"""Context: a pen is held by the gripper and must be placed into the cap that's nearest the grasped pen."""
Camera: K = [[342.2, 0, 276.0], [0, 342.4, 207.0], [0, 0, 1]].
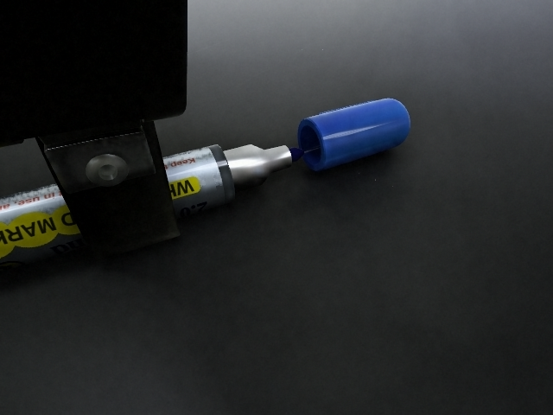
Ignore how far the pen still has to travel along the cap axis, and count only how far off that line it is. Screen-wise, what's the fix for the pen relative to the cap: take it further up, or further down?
Take it further up on the screen.
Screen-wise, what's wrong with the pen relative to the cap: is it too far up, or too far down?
It's too far down on the screen.
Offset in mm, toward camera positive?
-1.5 mm
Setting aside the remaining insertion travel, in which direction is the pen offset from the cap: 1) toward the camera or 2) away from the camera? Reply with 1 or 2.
2
